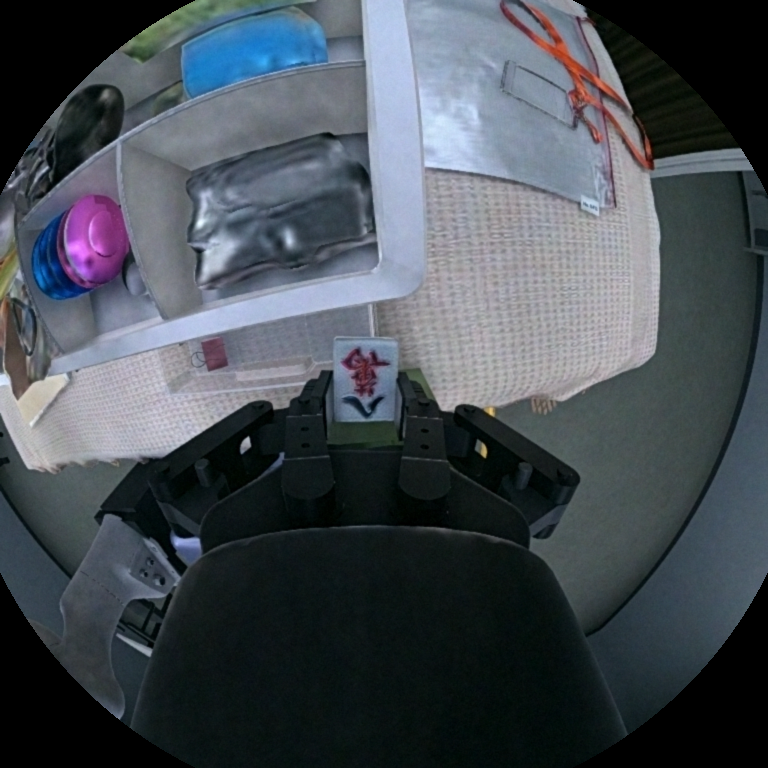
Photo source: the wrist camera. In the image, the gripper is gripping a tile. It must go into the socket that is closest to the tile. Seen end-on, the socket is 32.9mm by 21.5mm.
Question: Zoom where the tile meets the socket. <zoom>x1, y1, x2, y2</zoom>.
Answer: <zoom>300, 310, 500, 510</zoom>
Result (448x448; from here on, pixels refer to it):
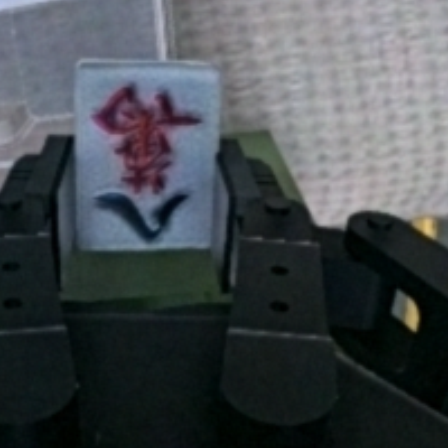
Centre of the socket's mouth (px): [151, 318]
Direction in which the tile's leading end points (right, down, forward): [-0.03, 0.98, 0.19]
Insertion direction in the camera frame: [0.07, 0.92, 0.39]
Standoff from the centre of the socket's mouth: 24.1 mm
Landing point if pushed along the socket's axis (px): [151, 318]
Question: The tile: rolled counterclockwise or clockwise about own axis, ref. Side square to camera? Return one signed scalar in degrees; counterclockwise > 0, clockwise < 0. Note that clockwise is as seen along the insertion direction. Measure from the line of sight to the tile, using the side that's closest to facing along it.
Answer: 7
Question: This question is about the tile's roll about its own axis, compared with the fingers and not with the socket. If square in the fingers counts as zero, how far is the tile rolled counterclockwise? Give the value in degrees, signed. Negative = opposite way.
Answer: 6
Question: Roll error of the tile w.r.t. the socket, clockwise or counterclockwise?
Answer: Counterclockwise
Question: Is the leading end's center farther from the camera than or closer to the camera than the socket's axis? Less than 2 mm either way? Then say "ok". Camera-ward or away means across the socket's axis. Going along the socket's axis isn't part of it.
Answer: ok
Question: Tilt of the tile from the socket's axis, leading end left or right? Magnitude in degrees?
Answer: 8° left
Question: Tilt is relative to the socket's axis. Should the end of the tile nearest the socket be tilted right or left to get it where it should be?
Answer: right
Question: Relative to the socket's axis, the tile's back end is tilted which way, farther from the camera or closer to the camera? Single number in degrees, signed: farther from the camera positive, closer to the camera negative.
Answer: 11
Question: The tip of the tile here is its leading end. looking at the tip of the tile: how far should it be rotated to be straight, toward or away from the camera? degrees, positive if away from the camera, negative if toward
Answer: +11°
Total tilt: 14°
